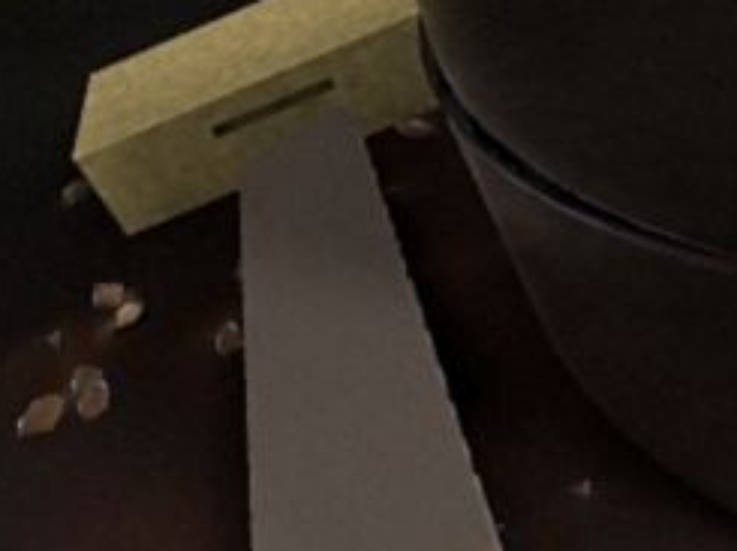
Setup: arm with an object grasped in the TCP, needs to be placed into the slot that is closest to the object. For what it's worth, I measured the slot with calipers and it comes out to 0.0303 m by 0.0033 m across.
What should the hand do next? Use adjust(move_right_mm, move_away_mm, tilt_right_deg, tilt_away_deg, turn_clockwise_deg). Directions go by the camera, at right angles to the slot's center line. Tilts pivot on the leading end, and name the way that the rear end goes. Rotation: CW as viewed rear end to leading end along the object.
adjust(-4.0, 3.8, -1, 7, 8)
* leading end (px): (294, 133)
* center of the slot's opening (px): (273, 108)
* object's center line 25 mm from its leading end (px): (304, 191)
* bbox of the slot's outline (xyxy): [210, 77, 335, 138]
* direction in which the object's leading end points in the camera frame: [-0.15, -0.36, 0.92]
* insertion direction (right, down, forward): [-0.14, -0.47, 0.87]
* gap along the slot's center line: 17.2 mm
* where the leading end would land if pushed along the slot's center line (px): (289, 91)
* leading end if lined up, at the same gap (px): (277, 150)
